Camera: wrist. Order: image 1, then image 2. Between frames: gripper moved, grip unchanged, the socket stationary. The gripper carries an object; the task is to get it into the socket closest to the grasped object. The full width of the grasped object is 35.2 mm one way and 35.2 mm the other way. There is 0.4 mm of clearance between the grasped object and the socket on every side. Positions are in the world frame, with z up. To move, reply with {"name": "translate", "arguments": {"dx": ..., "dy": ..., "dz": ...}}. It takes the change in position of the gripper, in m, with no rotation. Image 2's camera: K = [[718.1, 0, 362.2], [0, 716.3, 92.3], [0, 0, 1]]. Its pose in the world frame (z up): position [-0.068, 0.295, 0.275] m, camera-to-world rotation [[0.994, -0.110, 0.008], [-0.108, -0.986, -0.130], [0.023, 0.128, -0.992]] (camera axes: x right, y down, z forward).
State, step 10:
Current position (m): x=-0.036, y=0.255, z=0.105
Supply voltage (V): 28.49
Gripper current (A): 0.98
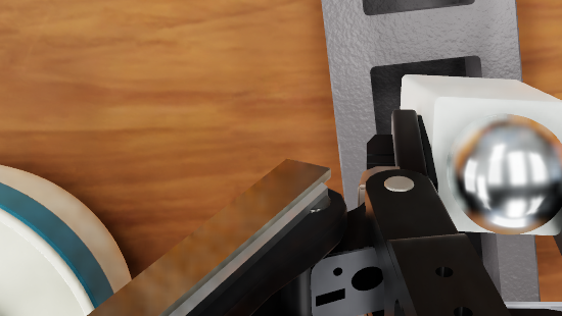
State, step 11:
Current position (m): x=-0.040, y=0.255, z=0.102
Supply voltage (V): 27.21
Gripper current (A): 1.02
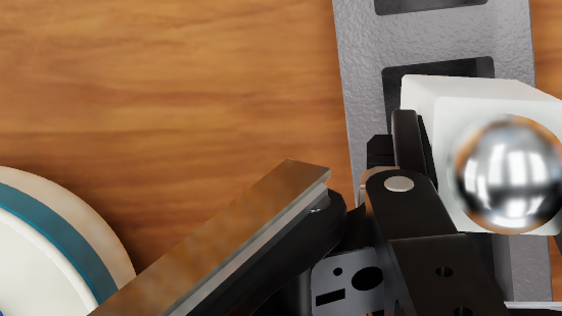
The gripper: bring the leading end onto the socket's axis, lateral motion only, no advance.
{"name": "translate", "arguments": {"dx": -0.002, "dy": 0.003, "dz": 0.000}}
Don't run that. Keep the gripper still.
{"name": "translate", "arguments": {"dx": 0.000, "dy": 0.000, "dz": 0.000}}
